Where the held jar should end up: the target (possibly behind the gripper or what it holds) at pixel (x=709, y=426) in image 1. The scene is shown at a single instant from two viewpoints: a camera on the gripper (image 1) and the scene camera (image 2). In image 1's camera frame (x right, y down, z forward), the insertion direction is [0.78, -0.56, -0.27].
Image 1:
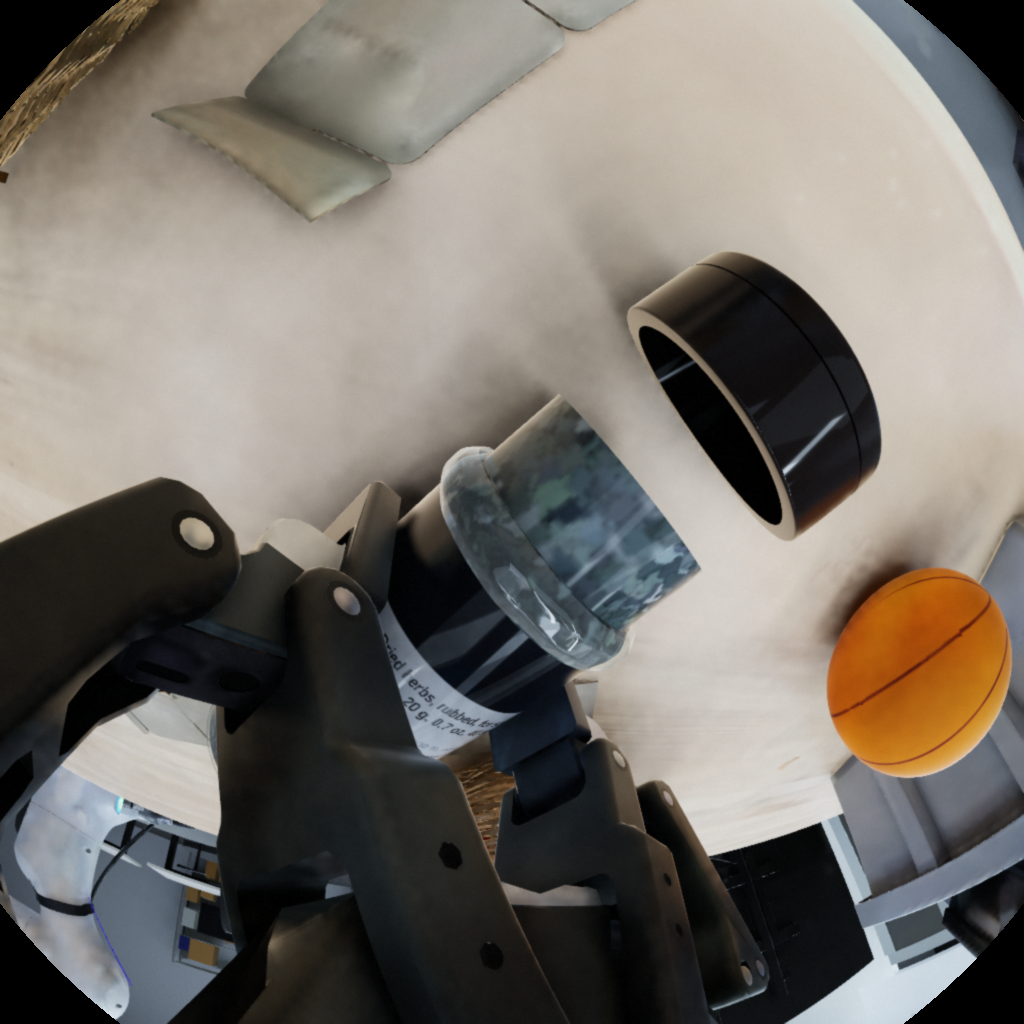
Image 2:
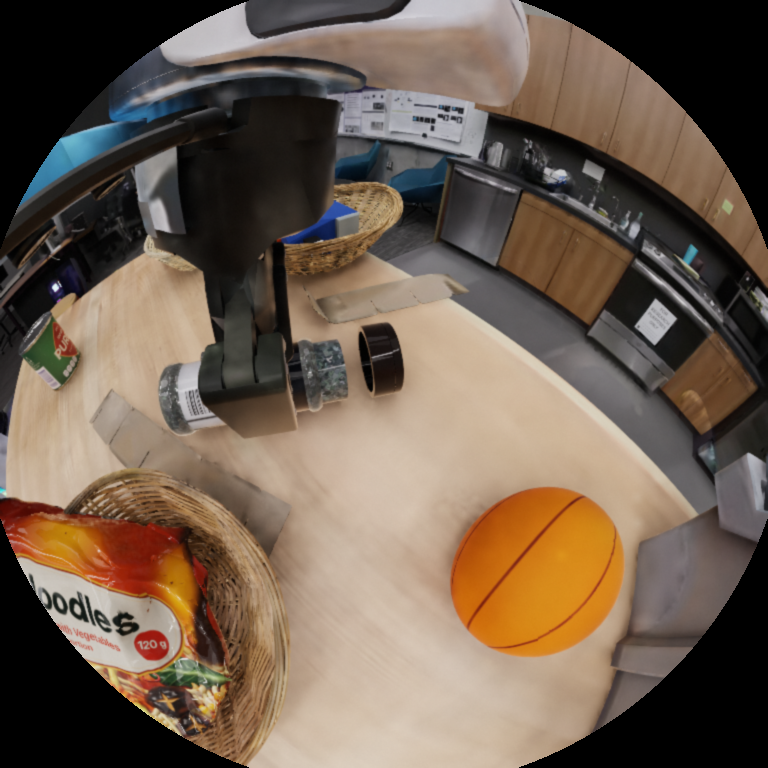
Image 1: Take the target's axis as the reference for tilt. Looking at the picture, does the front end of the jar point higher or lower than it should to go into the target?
higher
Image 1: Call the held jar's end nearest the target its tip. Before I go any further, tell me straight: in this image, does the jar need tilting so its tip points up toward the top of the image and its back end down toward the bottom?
No
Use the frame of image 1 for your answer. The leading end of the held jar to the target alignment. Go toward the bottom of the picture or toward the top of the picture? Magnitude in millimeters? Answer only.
up, 0.1 mm
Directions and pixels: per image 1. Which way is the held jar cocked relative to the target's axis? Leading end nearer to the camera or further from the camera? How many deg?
further, 2.6 degrees
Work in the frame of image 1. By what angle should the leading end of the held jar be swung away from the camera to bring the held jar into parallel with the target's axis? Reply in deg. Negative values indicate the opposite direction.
-2.6
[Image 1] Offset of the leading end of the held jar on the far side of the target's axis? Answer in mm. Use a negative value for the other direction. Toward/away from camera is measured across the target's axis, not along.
1.8
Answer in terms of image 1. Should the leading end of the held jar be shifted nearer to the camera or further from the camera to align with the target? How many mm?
nearer, 1.8 mm
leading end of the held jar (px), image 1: (631, 481)
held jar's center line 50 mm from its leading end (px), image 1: (438, 634)
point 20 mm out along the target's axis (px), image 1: (619, 489)
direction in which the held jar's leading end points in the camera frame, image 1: [0.75, -0.63, -0.22]
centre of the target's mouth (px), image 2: (365, 362)
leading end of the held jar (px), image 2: (340, 369)
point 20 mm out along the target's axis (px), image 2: (336, 367)
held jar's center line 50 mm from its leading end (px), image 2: (267, 382)
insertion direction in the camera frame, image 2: [0.96, -0.19, 0.20]
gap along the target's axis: 17.5 mm
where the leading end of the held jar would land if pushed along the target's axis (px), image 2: (365, 364)
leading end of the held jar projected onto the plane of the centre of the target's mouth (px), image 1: (707, 427)
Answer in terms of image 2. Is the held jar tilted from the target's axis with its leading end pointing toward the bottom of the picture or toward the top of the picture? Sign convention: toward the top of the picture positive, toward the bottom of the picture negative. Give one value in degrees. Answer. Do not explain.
-1.2
